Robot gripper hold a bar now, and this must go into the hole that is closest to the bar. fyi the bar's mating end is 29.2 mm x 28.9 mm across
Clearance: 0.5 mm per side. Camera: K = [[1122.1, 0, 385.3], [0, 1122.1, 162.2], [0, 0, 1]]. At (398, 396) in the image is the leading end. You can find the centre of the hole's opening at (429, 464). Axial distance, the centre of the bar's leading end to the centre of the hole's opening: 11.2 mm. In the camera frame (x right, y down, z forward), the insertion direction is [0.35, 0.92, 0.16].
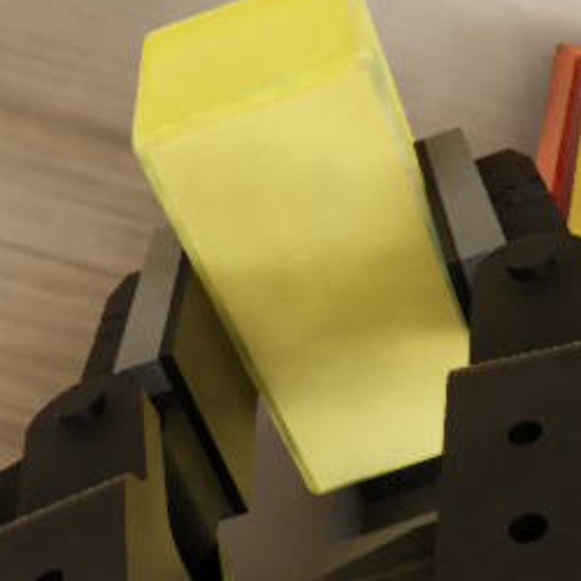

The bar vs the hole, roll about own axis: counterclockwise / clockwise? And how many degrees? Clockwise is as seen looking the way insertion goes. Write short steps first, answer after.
Across its leading end, its midline runs from (305, 427) to (491, 365)
Matched to the hole, that would run from (305, 424) to (492, 367)
So it's rolled about 2° counterclockwise
Final answer: Counterclockwise, 2°

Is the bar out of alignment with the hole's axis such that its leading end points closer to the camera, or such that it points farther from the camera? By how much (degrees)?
Farther, 22°

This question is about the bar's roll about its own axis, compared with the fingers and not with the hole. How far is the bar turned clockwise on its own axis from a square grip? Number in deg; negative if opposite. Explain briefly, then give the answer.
Across its leading end, its midline runs from (305, 427) to (491, 365)
Square in the fingers, that would run from (305, 426) to (492, 366)
So it's rolled about 1° counterclockwise
Final answer: -1

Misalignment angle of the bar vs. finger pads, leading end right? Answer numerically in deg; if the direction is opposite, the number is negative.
0

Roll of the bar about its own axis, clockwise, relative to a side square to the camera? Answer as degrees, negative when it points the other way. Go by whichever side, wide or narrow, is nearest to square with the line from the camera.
8

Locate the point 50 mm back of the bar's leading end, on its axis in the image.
(279, 119)

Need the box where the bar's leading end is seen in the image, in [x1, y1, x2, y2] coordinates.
[298, 304, 514, 502]

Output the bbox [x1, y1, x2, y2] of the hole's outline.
[325, 393, 535, 547]

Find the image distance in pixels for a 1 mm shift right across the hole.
6.7

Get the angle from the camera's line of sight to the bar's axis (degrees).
47°

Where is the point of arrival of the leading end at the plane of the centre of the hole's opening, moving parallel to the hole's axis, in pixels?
(424, 463)

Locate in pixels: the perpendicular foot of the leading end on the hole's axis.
(402, 396)

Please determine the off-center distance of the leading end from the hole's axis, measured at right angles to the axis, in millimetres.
1.0 mm
